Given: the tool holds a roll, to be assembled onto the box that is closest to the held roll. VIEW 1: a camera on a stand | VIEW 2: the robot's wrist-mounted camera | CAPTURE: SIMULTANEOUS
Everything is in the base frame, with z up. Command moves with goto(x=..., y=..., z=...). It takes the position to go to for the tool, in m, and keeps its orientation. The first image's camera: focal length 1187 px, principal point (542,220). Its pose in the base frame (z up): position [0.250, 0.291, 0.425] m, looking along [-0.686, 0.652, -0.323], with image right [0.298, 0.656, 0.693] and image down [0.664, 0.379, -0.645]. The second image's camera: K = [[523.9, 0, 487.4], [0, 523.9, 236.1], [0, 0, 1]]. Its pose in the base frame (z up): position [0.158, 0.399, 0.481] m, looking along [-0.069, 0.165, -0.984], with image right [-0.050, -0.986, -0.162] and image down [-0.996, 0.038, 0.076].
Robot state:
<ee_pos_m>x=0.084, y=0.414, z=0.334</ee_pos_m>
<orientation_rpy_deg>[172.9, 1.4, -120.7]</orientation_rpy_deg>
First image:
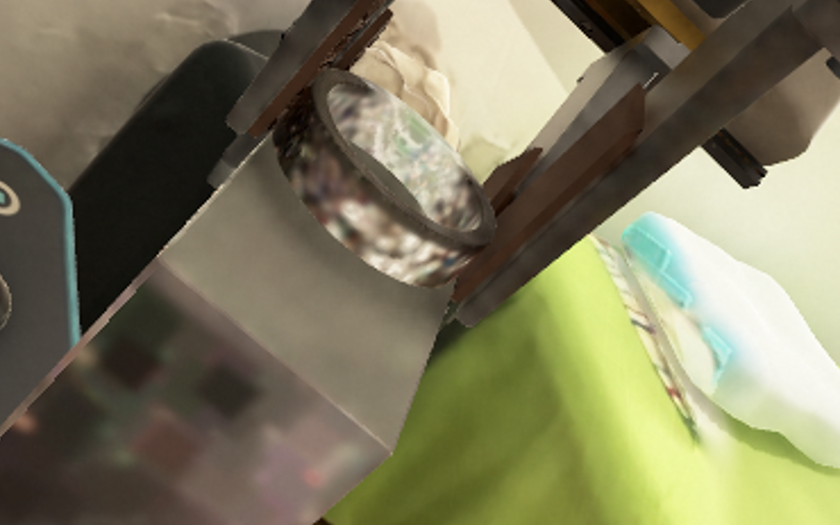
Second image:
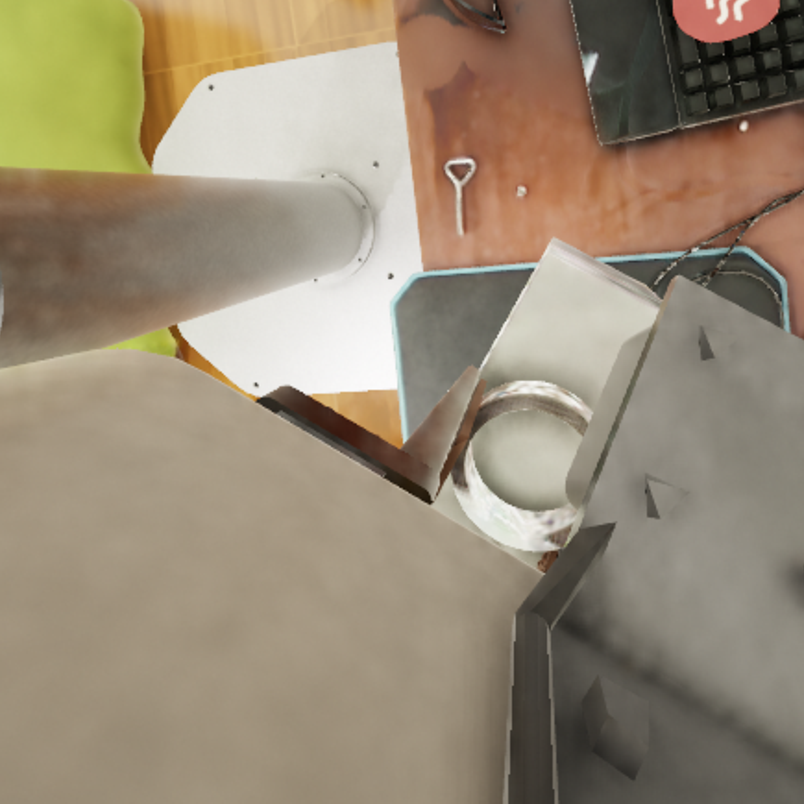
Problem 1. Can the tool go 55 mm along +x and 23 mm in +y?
goto(x=0.139, y=0.437, z=0.334)
